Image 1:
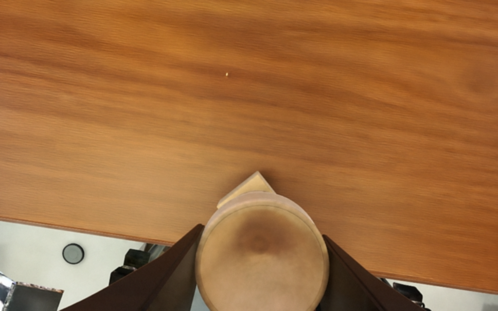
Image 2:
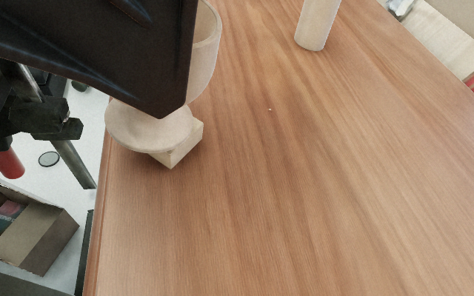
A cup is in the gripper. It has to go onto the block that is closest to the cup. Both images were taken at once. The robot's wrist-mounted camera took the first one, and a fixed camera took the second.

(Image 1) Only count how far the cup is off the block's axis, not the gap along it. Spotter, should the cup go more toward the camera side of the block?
Yes
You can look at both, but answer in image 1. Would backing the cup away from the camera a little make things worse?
Yes
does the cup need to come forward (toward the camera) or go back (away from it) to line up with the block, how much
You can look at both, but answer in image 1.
forward, 8.1 mm
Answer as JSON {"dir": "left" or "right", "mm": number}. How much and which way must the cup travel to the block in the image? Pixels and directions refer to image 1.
{"dir": "left", "mm": 2.5}
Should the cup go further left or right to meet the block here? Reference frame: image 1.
left
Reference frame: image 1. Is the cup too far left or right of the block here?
right
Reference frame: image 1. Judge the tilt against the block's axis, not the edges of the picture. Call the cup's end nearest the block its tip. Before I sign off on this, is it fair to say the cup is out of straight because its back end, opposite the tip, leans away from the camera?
No
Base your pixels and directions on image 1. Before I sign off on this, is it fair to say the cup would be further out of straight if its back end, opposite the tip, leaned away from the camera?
No
